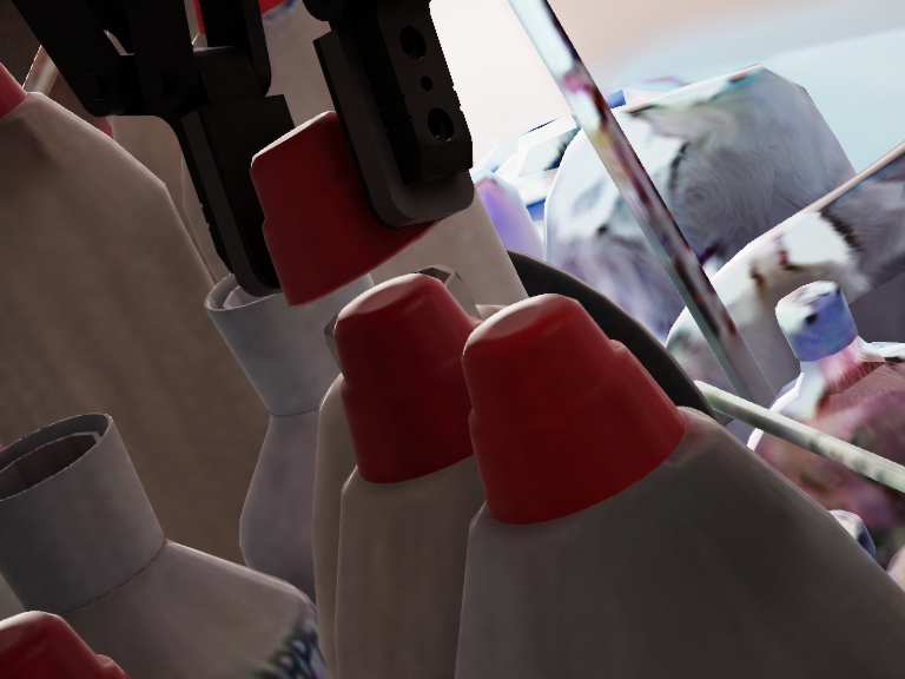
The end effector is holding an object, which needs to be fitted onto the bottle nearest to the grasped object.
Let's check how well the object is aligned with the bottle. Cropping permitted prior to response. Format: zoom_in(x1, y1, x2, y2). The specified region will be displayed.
zoom_in(190, 50, 530, 390)
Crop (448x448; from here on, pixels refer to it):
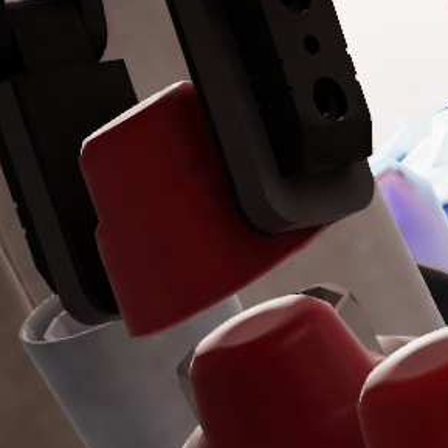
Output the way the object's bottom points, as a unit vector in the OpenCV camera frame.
[0.52, 0.84, 0.15]
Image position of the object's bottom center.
(235, 278)
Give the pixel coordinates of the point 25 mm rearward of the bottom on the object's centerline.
(145, 130)
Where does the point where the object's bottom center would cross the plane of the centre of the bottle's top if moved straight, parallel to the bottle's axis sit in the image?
(262, 332)
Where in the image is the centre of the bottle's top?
(263, 331)
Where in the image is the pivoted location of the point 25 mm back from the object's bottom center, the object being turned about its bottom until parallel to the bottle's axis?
(160, 126)
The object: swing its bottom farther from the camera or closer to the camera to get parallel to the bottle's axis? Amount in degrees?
farther, 9 deg
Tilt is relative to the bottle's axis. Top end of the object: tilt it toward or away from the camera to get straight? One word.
toward
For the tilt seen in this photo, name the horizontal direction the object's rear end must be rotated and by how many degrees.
Right, 5°
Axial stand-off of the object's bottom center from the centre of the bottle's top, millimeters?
9.1 mm
